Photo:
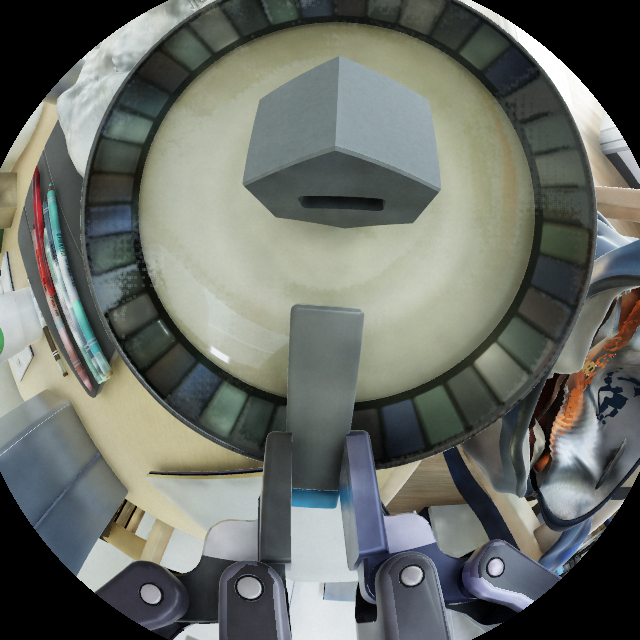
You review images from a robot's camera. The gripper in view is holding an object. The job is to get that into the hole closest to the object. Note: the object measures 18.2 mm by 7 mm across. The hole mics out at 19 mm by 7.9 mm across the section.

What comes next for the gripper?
Swing the object's tail end 3.0 degrees closer to the camera, pivoting on its leading end. Roll it 7.2 degrees counterclockwise, as seen from its tail end. Move the object 2 mm right and 8 mm closer to the camera. Then push it straight in.
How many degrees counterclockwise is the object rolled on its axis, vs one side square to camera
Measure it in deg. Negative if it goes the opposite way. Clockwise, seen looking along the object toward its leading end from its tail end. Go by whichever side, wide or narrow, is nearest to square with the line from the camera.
-2.0
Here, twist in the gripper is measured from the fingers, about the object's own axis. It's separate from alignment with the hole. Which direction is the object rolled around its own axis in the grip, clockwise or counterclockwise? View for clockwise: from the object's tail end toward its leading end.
counterclockwise
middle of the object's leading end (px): [327, 305]
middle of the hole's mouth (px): [341, 203]
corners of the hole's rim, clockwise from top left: [296, 196], [386, 199], [382, 211], [303, 208]
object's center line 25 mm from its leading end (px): [320, 396]
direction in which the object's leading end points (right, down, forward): [0.07, -0.98, -0.16]
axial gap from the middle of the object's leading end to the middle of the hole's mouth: 24 mm
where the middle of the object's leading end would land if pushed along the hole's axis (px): [333, 214]
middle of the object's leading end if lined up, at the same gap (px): [336, 307]
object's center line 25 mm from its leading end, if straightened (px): [321, 398]
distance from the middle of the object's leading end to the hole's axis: 9 mm
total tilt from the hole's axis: 3.1 degrees
